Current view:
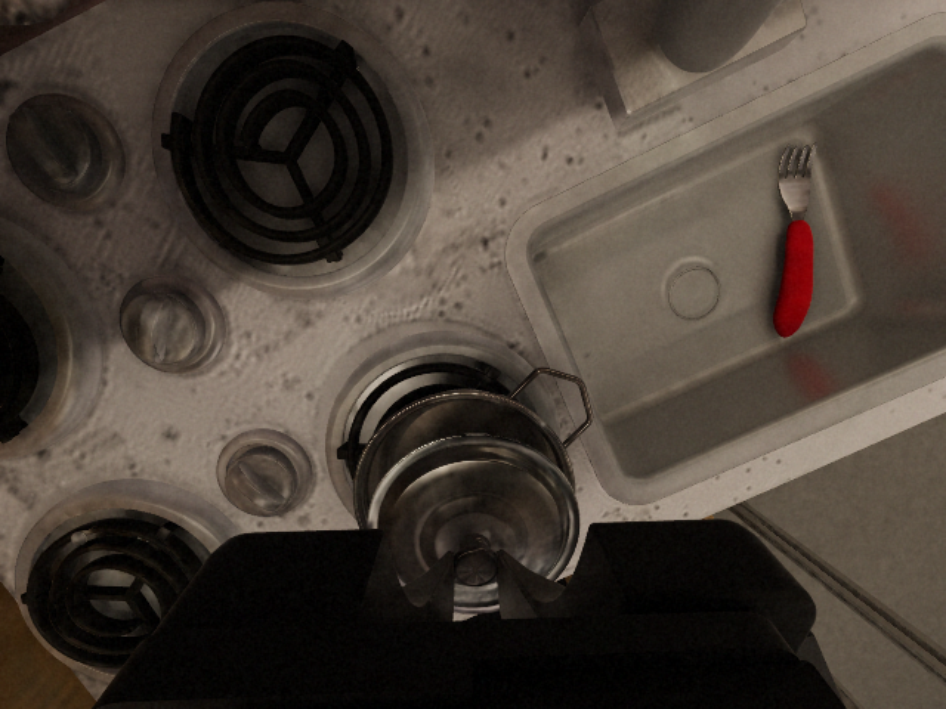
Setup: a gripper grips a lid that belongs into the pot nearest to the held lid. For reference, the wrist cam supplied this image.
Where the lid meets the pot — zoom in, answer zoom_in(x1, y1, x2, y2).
zoom_in(210, 290, 610, 690)
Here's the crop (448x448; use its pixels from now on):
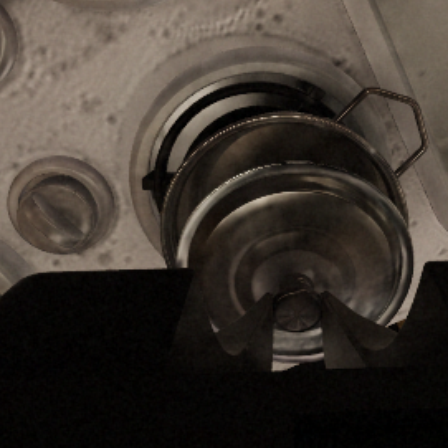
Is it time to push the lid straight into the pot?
Not yet. Swing the lid's rear end 5 degrees toward the viewer, pivoting on its leading end. Shift the lid 4 mm to the left and 10 mm toward the viewer. Then push it straight in.
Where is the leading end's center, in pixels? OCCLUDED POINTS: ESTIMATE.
[295, 267]
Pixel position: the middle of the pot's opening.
[285, 234]
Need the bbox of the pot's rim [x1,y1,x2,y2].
[164, 118, 404, 339]
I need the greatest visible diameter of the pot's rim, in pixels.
240 px
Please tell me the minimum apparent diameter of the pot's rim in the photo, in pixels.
218 px
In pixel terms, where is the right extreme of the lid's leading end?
[413, 264]
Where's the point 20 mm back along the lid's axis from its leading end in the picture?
[297, 310]
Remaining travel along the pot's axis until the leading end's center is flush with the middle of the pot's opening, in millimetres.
7 mm
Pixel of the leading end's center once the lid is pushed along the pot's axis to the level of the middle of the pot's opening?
[295, 256]
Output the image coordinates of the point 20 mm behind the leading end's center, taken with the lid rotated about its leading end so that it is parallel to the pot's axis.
[297, 306]
